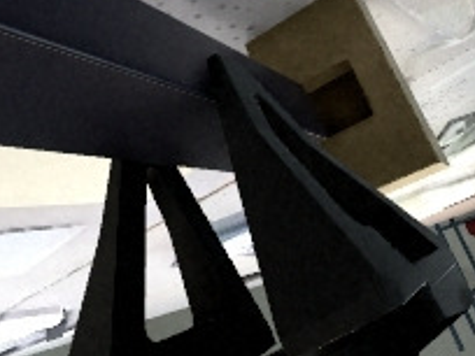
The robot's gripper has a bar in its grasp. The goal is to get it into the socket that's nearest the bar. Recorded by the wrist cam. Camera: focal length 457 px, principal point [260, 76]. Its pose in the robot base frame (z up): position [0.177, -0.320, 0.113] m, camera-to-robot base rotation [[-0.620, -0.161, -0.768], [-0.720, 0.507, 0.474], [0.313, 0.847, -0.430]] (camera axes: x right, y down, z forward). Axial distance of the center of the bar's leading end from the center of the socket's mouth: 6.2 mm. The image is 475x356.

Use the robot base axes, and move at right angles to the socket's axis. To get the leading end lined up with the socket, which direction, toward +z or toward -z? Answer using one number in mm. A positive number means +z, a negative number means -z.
-3.8
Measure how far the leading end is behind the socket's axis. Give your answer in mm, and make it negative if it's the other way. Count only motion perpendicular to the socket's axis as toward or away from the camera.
10.6
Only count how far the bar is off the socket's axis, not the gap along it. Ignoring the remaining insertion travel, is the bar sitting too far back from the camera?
Yes.
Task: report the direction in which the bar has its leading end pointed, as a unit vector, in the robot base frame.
[-0.99, 0.16, 0.00]
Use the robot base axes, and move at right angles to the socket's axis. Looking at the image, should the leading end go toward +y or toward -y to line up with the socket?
-y
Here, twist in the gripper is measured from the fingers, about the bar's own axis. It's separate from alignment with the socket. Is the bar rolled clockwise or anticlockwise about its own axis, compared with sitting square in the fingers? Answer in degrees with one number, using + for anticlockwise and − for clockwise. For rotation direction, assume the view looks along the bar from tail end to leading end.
-2
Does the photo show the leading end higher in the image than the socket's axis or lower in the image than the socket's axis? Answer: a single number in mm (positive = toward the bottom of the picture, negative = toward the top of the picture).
16.6
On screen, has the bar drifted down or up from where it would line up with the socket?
Down
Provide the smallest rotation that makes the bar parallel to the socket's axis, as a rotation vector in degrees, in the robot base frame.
[0, 0, 0]
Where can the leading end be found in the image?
[283, 130]
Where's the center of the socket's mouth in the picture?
[324, 104]
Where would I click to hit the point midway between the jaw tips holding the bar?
[176, 95]
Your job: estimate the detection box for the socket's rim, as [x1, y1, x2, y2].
[279, 57, 374, 151]
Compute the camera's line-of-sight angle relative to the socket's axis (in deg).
25°
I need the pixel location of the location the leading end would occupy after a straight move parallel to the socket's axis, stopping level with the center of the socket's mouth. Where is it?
[289, 132]
